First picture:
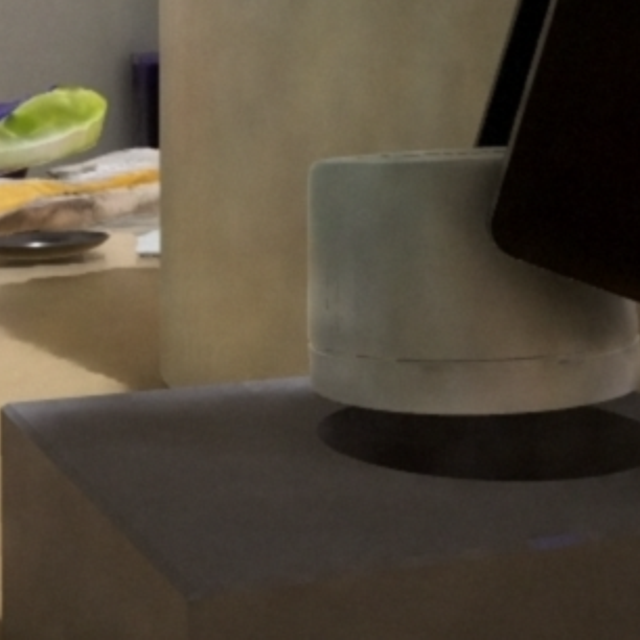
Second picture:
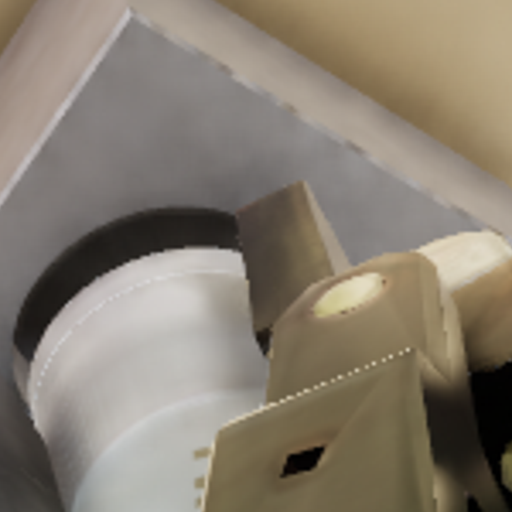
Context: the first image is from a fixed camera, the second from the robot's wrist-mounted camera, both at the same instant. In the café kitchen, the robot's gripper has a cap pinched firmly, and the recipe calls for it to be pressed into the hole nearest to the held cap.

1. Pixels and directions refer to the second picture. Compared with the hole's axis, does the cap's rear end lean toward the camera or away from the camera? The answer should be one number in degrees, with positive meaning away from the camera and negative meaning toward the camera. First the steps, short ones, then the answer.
If it were straight, the cap would be seen about 37° from end-on
It's seen about 40° from end-on
Its rear end leans 40 - 37 = 3° away from the camera, so its leading end points toward the camera
Answer: +3
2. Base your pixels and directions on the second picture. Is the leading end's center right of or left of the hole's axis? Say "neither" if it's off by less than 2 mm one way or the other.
neither
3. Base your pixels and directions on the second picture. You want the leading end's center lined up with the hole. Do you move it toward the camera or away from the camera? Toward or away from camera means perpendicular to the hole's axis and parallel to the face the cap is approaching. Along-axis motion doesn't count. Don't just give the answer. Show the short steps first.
The second picture: leading end at [174, 372], hole at [160, 338]
The first picture: leading end at [474, 377], hole at [487, 432]
Let g be the gap along the axis, d the offset away from the second picture's camera, and s the offset to the right in the second picture
s ≈ 0.2 mm
In the second picture it looks 3.9 mm out along the axis: 0.58 g + 0.81 d = 3.9
In the first picture it looks 5.0 mm out along the axis: 0.97 g + 0.03 d - 0.23 s = 5.0
Solving: g = 5.2 mm, d = 1.1 mm
Answer: toward
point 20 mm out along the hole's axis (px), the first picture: [482, 224]
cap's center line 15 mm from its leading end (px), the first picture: [463, 222]
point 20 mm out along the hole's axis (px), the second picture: [199, 449]
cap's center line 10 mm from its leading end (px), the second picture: [194, 431]
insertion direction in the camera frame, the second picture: [-0.14, -0.57, 0.81]
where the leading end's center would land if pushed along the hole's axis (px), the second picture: [165, 345]
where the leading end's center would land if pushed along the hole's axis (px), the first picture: [475, 432]
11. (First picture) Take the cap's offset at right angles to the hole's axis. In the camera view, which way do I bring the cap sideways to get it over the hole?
To the right
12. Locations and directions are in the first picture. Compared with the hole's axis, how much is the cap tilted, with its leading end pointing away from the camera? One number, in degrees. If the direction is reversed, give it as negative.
-1
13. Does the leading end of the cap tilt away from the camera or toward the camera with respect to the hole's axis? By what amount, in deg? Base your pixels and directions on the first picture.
1° toward
